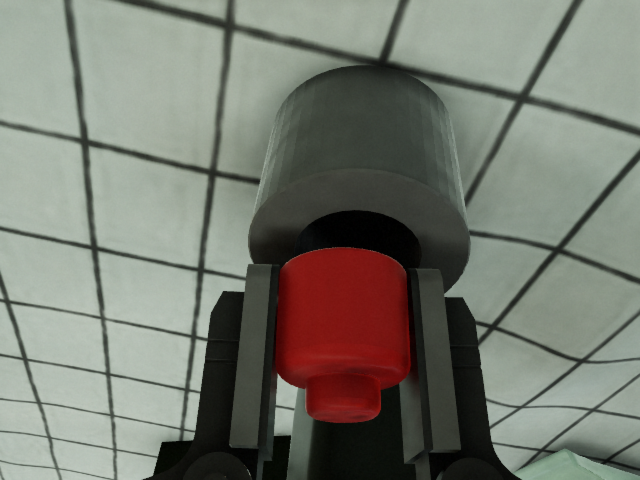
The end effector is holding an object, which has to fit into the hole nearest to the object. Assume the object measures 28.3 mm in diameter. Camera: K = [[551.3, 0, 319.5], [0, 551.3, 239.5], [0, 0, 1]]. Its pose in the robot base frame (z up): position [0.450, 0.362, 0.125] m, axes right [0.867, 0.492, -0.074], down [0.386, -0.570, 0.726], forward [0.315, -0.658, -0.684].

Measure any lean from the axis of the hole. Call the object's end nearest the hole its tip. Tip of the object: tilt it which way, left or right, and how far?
3° to the right
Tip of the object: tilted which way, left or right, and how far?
3° to the left
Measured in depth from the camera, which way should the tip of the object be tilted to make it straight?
Away from the camera
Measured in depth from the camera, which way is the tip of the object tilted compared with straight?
Toward the camera
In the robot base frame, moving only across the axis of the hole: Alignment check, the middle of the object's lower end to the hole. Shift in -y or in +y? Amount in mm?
+y, 1.1 mm
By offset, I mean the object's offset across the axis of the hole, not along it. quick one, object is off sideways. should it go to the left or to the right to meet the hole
to the right
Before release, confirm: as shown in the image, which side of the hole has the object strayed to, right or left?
Left
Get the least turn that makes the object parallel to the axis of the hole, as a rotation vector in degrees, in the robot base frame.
[-10, -9, 0]
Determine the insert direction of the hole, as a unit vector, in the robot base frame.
[0.00, 0.00, -1.00]
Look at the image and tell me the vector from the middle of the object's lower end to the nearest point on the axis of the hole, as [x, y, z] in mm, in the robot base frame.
[3.0, 1.1, 0.0]
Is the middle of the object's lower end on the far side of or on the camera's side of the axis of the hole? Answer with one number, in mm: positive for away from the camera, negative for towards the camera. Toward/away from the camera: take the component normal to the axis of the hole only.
-0.6
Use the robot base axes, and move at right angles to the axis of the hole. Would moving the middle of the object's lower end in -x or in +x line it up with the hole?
+x
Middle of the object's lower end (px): (342, 276)
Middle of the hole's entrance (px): (357, 256)
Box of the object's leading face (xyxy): [278, 245, 406, 301]
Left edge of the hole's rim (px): (294, 253)
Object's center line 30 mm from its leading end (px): (342, 413)
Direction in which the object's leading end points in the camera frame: [0.02, -0.87, 0.50]
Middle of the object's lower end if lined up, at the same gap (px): (356, 278)
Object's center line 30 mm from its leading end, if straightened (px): (334, 400)
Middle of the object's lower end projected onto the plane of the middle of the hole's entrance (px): (343, 253)
